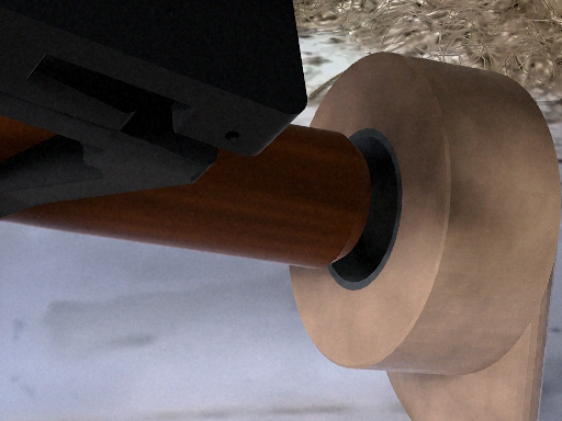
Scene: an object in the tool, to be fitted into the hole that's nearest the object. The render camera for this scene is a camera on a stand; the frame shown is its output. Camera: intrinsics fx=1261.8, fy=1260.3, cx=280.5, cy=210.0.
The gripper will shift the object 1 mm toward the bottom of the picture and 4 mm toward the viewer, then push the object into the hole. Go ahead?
No. That move goes the wrong way. Shift the object 1 mm toward the bottom of the picture and 4 mm away from the viewer. Then push it straight in.
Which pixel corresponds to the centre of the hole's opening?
[358, 209]
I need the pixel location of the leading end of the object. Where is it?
[340, 202]
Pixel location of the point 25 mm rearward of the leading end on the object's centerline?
[255, 189]
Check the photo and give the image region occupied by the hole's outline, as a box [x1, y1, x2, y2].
[323, 136, 397, 281]
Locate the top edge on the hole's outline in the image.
[367, 136]
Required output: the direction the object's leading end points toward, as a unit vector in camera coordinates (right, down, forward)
[0.88, 0.13, 0.45]
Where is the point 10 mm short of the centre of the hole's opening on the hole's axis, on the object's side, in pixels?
[326, 205]
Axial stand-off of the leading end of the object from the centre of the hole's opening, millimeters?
8 mm
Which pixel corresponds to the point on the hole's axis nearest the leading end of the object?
[333, 205]
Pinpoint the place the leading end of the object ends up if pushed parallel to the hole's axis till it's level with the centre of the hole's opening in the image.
[366, 205]
